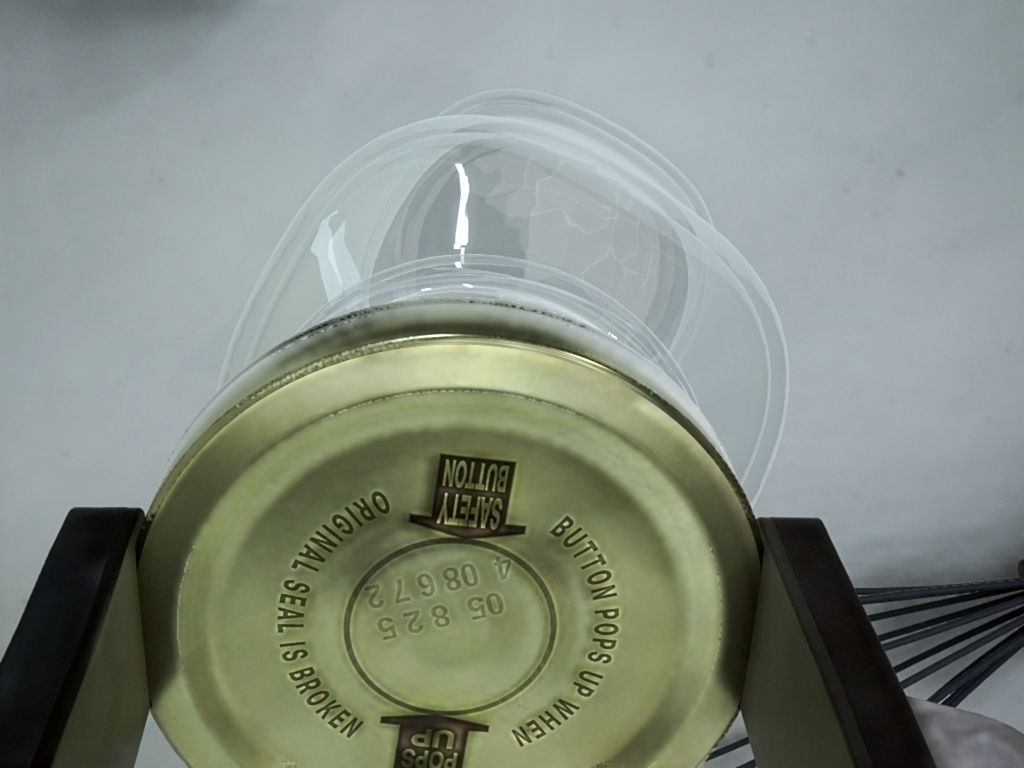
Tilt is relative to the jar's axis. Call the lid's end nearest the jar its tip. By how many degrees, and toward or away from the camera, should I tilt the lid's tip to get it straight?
6 degrees, away from the camera.
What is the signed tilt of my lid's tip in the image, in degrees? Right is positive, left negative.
-9°
